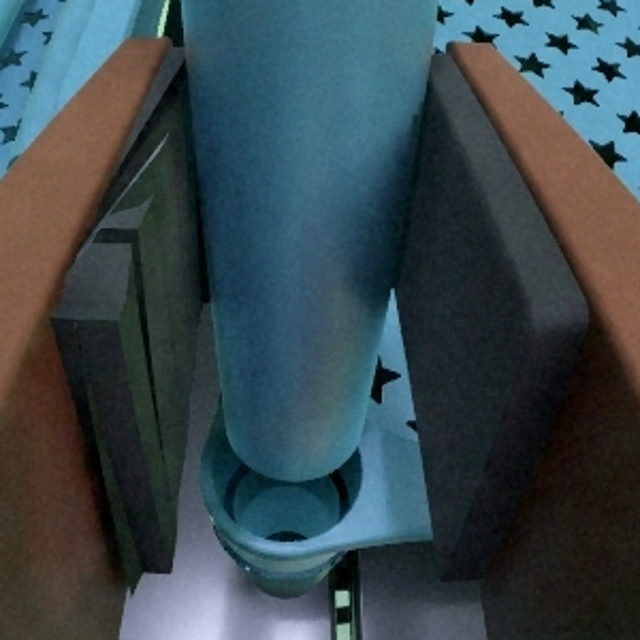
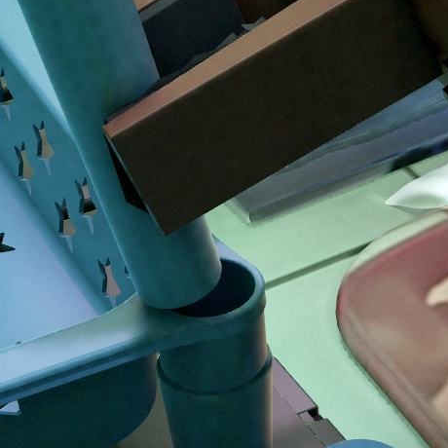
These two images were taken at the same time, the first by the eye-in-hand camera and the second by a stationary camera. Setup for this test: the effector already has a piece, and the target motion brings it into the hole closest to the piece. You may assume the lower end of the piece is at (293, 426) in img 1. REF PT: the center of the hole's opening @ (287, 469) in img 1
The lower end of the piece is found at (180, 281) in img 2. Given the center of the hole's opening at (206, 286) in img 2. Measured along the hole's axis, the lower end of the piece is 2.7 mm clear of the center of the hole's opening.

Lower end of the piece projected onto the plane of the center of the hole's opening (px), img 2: (181, 292)
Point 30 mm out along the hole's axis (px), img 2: (193, 161)

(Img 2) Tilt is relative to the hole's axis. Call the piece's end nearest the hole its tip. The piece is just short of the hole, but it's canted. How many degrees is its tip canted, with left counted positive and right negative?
-11°

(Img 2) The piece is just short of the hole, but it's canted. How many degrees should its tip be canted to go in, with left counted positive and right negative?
+11°
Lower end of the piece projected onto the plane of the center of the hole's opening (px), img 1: (293, 434)
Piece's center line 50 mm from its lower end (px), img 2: (108, 85)

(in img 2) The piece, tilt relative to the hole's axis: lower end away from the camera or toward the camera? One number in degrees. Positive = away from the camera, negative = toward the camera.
+3

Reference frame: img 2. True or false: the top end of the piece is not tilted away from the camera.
True

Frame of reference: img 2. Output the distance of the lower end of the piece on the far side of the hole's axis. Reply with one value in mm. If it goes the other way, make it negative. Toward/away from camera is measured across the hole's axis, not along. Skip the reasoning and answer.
-1.1

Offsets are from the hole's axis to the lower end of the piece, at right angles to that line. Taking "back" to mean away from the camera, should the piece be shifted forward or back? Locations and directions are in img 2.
back
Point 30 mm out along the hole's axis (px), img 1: (288, 369)

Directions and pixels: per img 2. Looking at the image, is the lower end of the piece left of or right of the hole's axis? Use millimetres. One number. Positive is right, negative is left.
-5.0

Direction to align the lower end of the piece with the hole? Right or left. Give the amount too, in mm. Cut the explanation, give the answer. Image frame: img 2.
Right, 5.0 mm

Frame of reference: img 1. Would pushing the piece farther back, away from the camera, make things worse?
Yes

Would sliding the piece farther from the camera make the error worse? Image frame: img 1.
Yes
